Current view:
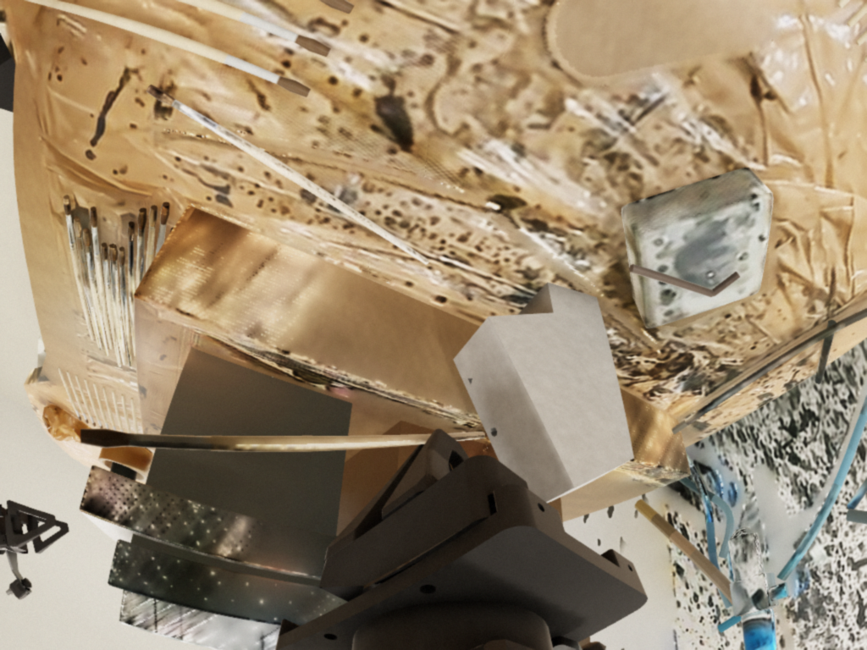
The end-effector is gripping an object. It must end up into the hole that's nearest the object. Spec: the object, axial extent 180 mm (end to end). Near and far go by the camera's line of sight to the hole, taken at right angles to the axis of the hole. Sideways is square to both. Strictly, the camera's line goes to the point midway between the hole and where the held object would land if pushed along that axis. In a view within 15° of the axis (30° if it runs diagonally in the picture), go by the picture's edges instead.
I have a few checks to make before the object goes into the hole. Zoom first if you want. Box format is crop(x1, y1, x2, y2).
crop(420, 390, 520, 490)
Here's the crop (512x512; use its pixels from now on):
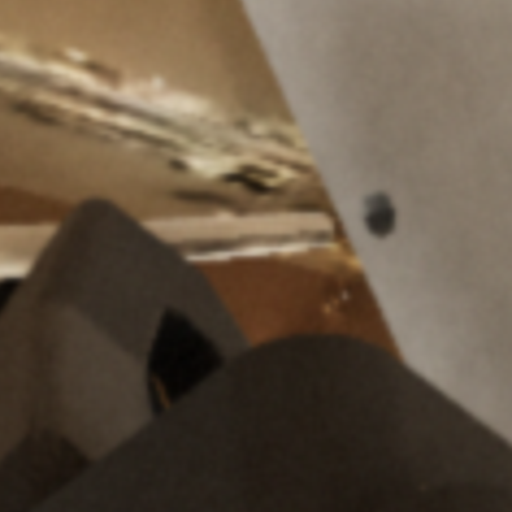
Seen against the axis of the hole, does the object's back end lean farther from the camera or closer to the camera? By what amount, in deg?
14° closer
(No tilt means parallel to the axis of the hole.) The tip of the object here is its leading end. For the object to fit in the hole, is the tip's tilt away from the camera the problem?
Yes
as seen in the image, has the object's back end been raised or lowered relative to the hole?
it's been raised.
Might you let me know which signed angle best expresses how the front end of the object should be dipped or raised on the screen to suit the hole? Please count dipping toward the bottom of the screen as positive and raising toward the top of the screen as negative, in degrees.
-6°
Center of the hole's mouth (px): (378, 213)
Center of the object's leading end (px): (325, 228)
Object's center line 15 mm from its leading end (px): (227, 236)
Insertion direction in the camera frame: [0.84, -0.05, 0.54]
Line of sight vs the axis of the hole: 52°
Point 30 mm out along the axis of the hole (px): (138, 274)
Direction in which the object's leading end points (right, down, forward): [0.71, 0.13, 0.69]
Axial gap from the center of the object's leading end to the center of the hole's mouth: 7 mm
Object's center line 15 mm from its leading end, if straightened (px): (206, 259)
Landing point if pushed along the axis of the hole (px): (381, 214)
